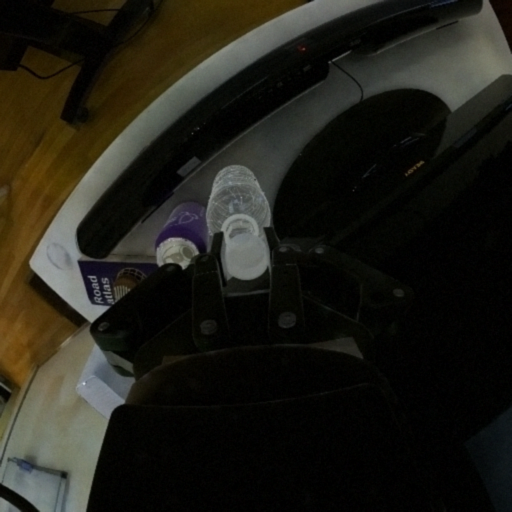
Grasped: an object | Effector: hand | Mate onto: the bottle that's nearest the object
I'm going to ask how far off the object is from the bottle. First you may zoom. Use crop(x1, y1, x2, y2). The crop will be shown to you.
crop(190, 190, 290, 290)
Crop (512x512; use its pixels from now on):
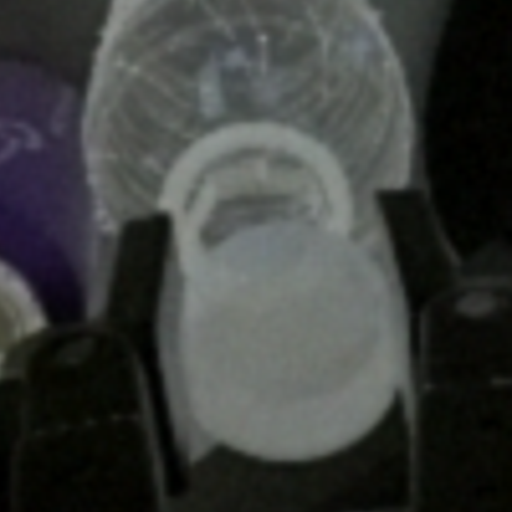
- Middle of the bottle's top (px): [260, 248]
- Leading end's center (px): [287, 320]
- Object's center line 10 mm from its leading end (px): [289, 355]
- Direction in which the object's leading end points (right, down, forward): [-0.06, -0.46, 0.89]
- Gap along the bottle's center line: 30 mm
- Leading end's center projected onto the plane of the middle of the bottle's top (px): [274, 226]
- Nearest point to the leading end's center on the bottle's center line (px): [271, 344]

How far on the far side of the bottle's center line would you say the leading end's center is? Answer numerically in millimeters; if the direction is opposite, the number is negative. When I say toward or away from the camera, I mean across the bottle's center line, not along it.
-3

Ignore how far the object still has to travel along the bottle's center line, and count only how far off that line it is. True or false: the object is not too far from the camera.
True
